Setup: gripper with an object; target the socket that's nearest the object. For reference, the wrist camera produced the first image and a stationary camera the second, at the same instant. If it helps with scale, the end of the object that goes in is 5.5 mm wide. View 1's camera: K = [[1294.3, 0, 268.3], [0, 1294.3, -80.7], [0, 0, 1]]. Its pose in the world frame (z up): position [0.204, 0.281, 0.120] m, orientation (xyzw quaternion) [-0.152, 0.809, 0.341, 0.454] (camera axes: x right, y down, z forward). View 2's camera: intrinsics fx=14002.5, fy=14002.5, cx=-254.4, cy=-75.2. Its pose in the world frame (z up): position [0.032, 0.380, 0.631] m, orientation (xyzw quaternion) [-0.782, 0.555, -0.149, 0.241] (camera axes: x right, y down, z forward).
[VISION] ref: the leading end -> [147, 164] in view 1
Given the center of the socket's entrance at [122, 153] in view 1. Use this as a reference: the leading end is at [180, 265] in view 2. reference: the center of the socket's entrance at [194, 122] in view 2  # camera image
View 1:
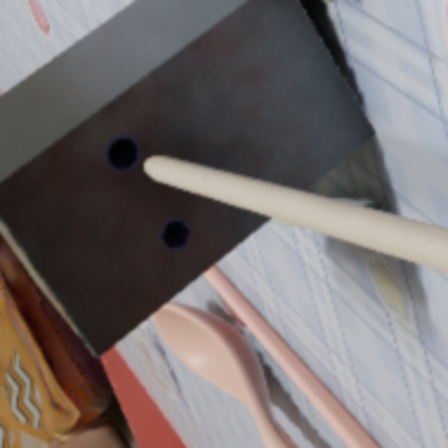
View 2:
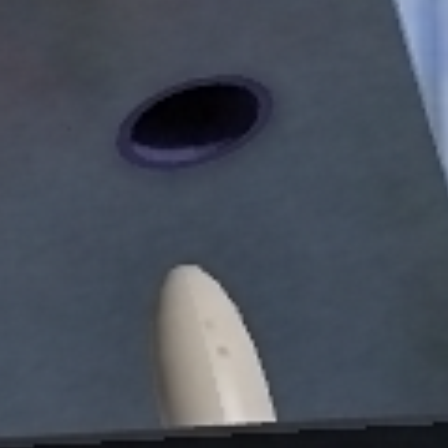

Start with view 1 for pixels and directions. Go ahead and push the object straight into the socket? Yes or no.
No. Swing the object's tail end 12° to the left and 3° toward the bottom of the picture, pivoting on its leading end. Shift the object 3 mm to the left and 1 mm toward the top of the picture. Then push it straight in.
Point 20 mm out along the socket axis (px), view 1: [154, 175]
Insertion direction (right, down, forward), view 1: [-0.41, -0.05, 0.91]
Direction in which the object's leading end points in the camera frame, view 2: [-0.22, -0.91, 0.35]
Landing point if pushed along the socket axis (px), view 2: [146, 162]
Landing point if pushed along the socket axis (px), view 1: [137, 158]
